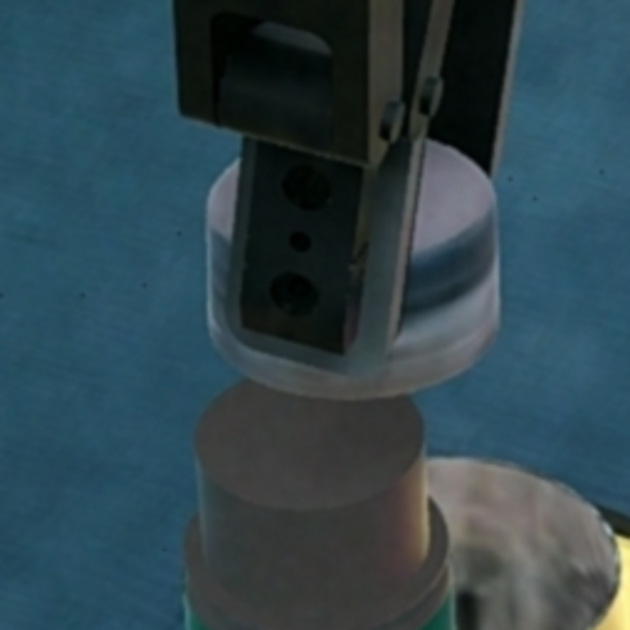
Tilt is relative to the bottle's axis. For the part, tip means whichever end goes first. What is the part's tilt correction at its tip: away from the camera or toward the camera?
The tip needs 6° away from the camera.

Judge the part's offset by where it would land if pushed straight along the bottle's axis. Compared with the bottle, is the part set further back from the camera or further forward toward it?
Further back

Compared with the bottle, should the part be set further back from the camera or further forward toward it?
Further forward

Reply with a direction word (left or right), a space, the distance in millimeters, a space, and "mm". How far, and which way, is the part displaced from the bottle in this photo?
right 7.0 mm

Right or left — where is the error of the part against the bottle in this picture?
Right
